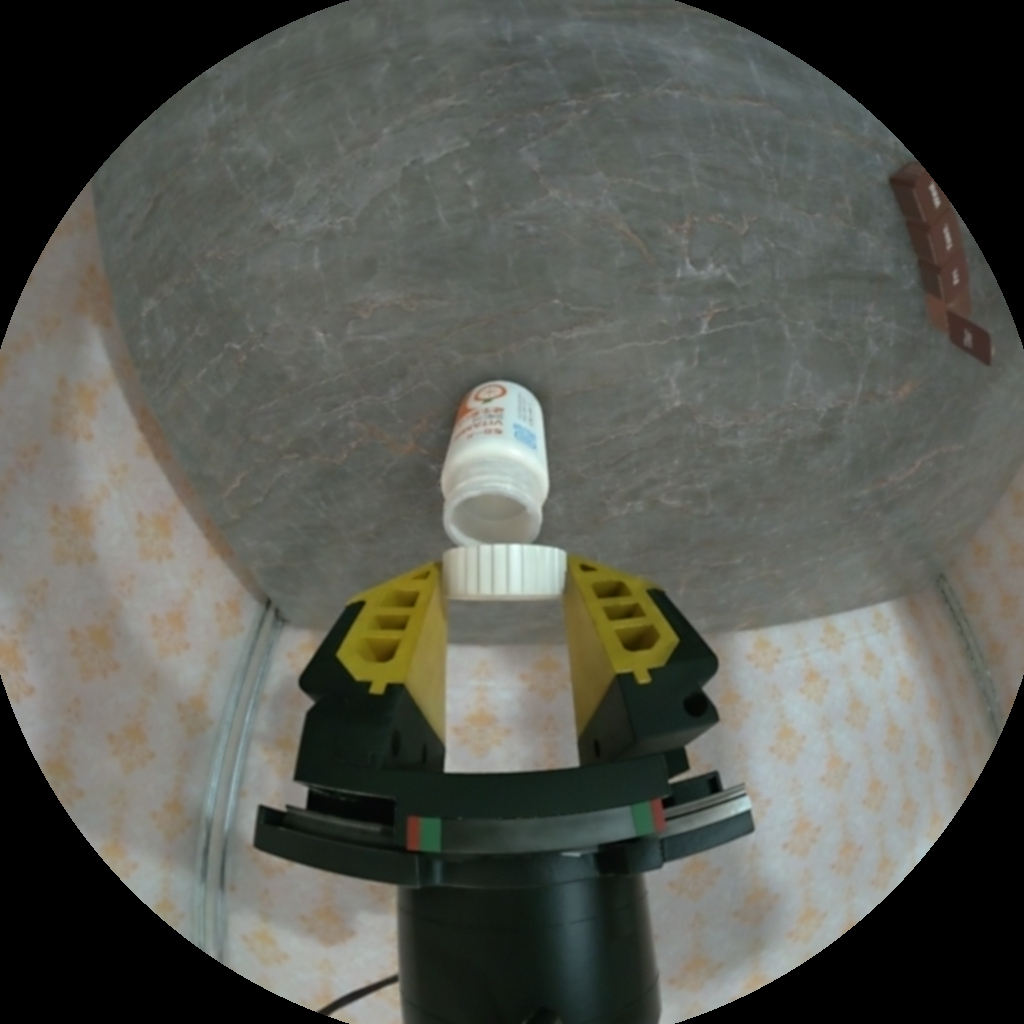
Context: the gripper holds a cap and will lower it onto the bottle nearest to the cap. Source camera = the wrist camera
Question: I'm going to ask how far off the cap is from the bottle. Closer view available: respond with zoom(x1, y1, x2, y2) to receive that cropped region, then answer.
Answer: zoom(410, 460, 620, 670)
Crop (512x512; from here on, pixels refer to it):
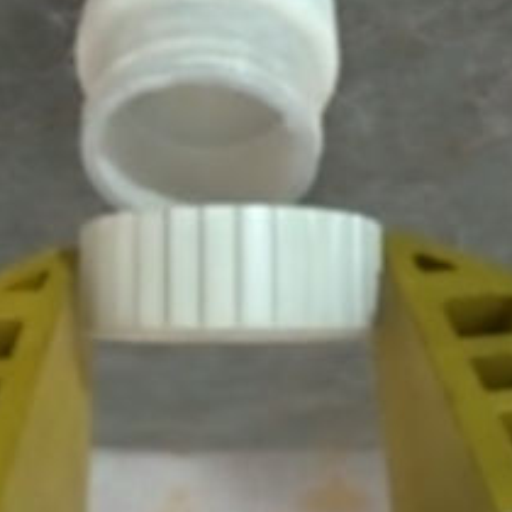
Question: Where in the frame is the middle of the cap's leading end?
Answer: [231, 232]
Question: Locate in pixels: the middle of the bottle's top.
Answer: [198, 162]
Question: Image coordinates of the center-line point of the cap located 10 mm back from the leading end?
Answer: [231, 303]
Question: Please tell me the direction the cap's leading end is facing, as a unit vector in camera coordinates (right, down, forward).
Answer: [-0.01, -0.96, 0.27]
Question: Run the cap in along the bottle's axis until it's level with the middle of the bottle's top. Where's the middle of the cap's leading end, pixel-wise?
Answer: [232, 165]
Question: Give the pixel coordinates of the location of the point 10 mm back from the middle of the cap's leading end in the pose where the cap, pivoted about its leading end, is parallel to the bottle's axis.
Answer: [229, 290]
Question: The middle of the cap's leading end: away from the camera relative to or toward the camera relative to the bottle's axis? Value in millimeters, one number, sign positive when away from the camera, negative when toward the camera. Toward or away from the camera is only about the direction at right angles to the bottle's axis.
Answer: 0
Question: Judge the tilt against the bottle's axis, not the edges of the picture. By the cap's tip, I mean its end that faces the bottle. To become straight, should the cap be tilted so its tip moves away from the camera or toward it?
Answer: It should be tilted so its tip moves away from the camera.
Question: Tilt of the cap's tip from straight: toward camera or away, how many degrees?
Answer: Toward, 30°
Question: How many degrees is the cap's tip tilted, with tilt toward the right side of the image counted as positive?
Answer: -2°
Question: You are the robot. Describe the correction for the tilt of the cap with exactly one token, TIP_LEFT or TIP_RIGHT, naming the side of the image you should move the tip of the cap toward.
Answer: TIP_RIGHT
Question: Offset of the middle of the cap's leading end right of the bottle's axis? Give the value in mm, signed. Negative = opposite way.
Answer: 5
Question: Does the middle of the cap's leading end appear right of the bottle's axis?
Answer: Yes
